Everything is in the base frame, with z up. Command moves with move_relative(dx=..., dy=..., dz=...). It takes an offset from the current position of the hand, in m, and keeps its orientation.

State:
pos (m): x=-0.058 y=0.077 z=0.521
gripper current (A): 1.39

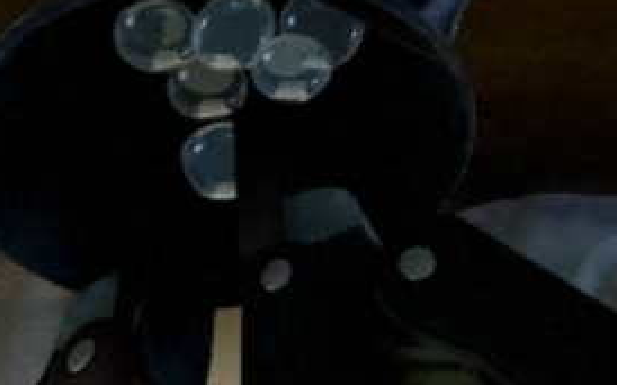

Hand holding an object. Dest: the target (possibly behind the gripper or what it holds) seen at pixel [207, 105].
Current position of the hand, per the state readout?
x=-0.058 y=0.077 z=0.521

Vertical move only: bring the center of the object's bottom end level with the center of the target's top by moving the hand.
move_relative(dx=0.000, dy=0.000, dz=-0.011)

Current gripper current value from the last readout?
1.39 A

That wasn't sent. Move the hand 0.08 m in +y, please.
move_relative(dx=0.000, dy=0.080, dz=0.000)
